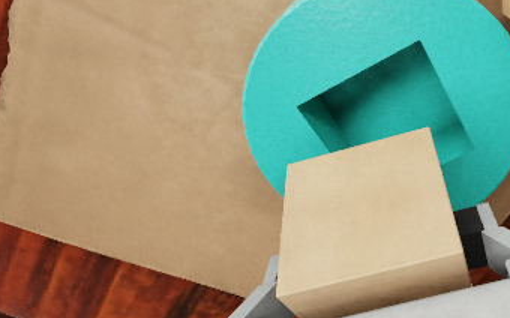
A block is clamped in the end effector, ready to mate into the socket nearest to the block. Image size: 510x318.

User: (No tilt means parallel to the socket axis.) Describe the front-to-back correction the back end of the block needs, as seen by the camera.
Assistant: Leaning toward the camera

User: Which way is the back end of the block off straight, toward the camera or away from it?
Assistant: Away from the camera, by 15°.

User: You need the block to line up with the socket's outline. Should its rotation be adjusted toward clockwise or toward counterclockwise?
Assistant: It should be adjusted toward counterclockwise.

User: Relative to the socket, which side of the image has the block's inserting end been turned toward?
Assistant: Left

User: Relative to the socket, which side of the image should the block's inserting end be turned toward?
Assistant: Right

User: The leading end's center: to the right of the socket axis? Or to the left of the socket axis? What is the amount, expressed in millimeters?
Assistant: left, 7.2 mm

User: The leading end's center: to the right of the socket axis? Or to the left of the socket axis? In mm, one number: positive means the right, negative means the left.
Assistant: -7.2

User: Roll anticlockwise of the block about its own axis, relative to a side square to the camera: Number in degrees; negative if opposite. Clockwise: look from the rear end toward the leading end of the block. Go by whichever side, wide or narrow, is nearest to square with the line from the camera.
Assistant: 11

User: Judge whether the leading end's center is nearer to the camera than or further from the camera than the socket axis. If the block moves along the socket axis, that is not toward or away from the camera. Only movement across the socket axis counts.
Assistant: further

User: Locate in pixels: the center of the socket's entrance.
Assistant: x=389, y=128

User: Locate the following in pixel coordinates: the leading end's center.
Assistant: x=376, y=188

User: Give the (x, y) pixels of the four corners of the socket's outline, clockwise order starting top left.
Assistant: x=296, y=106, x=419, y=39, x=475, y=149, x=365, y=201

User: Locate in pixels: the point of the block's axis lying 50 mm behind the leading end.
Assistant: x=389, y=290

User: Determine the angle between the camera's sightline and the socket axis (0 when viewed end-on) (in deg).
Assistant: 27 degrees

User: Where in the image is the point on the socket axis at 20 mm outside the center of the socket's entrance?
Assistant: x=391, y=149

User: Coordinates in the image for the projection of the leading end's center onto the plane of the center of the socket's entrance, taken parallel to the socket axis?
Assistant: x=376, y=166

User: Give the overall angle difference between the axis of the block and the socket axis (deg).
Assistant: 15 degrees
